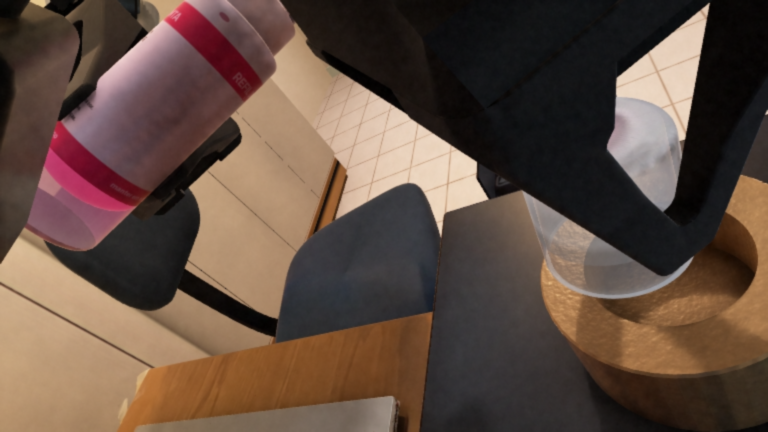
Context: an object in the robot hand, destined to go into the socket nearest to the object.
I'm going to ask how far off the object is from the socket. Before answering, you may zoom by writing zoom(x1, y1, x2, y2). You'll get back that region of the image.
zoom(408, 40, 768, 400)
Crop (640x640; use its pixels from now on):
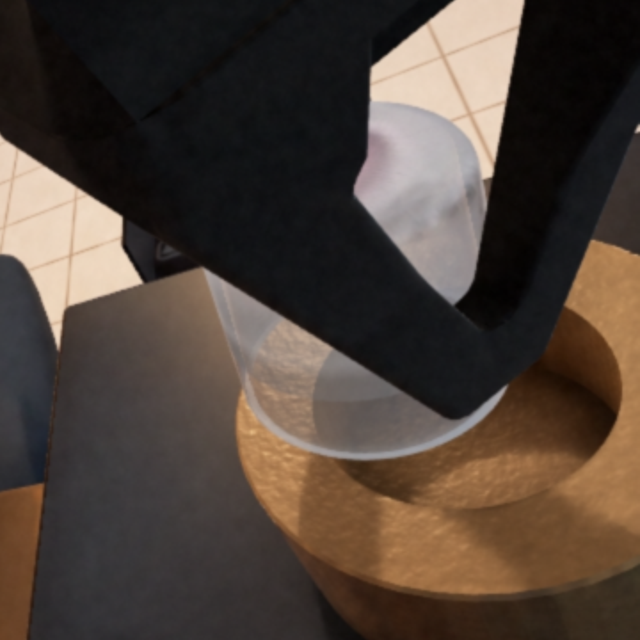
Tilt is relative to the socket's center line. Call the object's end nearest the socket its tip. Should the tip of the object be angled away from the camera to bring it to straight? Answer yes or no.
yes
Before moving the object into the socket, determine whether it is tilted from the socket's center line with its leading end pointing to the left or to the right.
Left
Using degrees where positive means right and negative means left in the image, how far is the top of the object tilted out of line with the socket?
7°
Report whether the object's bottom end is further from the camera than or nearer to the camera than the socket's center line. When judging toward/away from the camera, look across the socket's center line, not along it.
Further
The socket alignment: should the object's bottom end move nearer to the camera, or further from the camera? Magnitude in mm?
1.0 mm nearer
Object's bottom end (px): (367, 362)
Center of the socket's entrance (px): (451, 388)
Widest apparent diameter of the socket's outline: 311 px
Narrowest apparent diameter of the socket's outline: 221 px
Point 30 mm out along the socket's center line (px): (399, 251)
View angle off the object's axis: 43 degrees
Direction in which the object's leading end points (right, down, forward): [0.44, 0.70, 0.56]
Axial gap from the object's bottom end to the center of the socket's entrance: 10.0 mm
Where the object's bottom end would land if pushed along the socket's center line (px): (385, 401)
